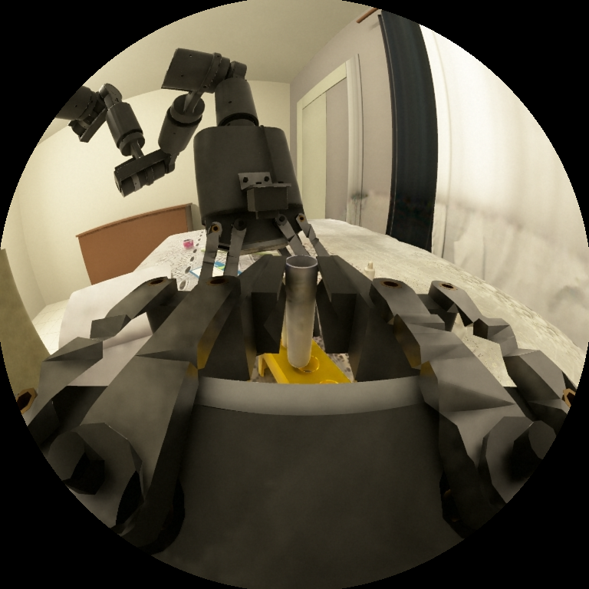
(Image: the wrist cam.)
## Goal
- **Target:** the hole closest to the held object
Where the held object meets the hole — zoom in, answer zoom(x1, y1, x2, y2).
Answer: zoom(240, 280, 360, 400)
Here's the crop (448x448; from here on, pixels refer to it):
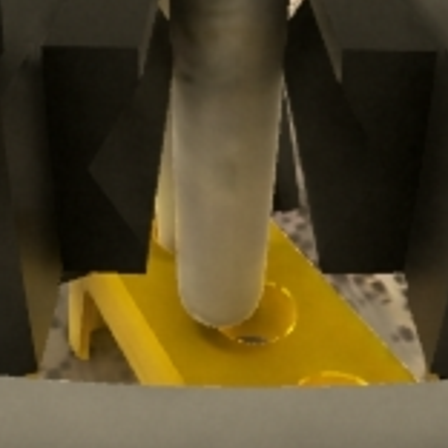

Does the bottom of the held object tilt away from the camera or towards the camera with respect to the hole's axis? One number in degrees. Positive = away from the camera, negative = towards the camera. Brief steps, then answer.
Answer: Bottom at [220, 305]
50 mm back along its center line: [227, 90]
If it were straight, that would be at [223, 81]
The difference has a component of 9.1 px towards the camera
At about 3.43 px/mm, that's 9.1 / 3.43 = 2.7 mm
Its back end leans asin(2.7 / 50) = 3° that way, so its bottom points away from the camera
=> 3

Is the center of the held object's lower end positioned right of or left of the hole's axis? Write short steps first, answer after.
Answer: Bottom at [220, 305], hole at [254, 310]
Gap along the axis ≈ 1.3 mm
Pushed straight in, it lands at [219, 309]
Its miss has a component of 34.6 px left
Scale that way ≈ 5.23 px/mm
Offset = 34.6 / 5.23 = 6.6 mm
=> left

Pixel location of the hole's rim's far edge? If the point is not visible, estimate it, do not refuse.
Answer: [255, 280]

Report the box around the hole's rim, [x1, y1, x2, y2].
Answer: [213, 281, 296, 341]

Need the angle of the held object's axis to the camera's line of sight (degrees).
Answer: 39°

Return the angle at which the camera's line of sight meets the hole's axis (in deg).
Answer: 42°

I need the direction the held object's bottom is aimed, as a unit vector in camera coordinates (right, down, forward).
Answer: [-0.01, 0.85, 0.53]
